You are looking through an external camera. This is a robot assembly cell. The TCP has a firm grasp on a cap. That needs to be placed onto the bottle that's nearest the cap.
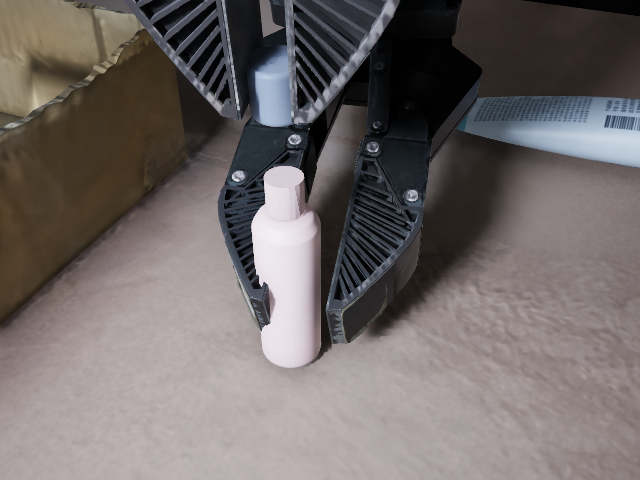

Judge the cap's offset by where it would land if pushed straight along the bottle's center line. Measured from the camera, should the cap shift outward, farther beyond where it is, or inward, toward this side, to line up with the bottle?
Outward
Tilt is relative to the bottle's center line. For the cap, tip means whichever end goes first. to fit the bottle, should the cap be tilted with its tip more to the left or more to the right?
left
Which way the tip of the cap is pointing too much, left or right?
It points too much to the right.
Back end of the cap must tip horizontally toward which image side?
Right
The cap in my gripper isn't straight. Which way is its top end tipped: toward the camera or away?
Toward the camera.
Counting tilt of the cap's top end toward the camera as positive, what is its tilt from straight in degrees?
8°
